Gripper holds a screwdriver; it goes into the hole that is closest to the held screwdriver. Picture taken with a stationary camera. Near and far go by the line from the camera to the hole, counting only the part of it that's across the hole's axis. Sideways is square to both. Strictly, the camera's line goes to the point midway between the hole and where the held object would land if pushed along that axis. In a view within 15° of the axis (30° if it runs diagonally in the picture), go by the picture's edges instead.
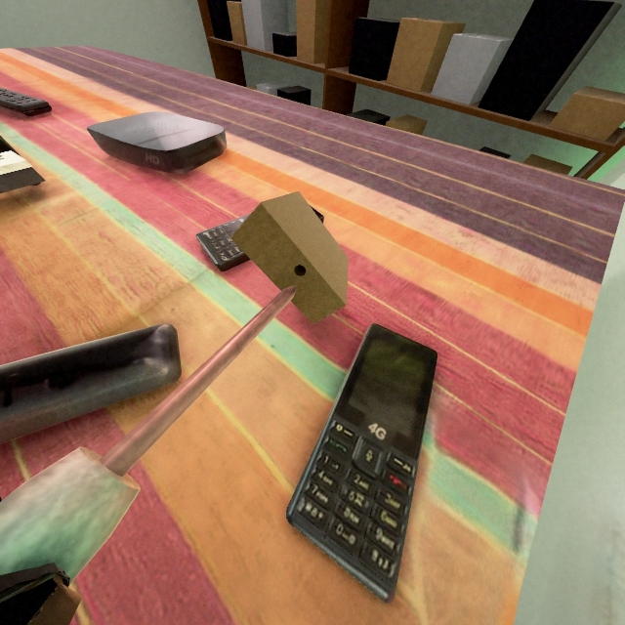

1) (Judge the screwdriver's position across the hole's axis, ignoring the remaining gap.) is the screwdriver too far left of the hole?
no
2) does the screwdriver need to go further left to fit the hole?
yes
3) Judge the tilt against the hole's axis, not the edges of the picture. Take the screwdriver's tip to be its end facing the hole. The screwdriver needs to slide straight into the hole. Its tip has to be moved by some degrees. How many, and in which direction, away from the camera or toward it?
11 degrees, away from the camera.
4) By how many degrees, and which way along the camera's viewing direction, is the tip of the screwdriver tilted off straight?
11° toward the camera
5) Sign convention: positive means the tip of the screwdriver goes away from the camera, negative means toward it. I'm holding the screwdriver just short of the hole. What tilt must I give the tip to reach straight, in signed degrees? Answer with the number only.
11
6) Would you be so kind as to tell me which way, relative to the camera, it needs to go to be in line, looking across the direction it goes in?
Away from the camera
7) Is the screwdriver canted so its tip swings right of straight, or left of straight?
Right
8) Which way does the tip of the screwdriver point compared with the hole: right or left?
Right
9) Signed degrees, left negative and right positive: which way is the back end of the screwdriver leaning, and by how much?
-12°
